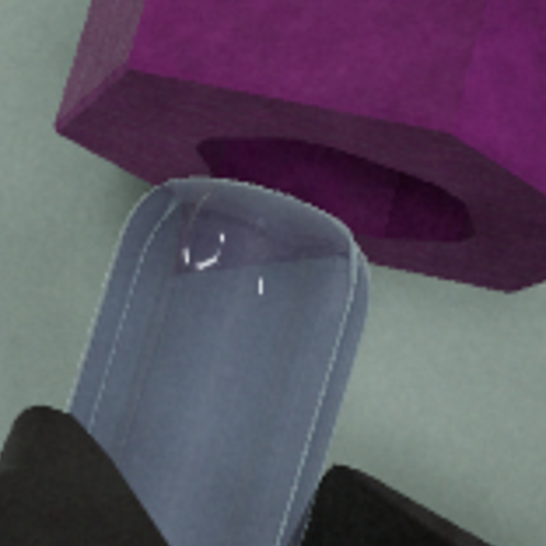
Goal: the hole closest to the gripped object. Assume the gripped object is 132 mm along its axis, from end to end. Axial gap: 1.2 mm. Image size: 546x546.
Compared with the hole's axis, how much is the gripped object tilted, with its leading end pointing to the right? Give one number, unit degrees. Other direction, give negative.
+1
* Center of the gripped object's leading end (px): (266,198)
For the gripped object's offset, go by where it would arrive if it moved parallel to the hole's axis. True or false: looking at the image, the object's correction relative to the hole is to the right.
True
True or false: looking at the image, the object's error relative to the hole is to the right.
False
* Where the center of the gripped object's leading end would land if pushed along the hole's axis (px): (271,183)
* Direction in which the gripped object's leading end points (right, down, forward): [0.28, -0.94, 0.18]
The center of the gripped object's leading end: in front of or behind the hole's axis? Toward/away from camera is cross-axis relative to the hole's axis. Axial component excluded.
Behind
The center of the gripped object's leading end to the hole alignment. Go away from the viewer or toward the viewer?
Toward
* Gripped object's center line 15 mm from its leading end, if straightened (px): (210,396)
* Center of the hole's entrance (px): (336,191)
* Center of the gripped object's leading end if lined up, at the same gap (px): (332,206)
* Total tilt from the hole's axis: 1°
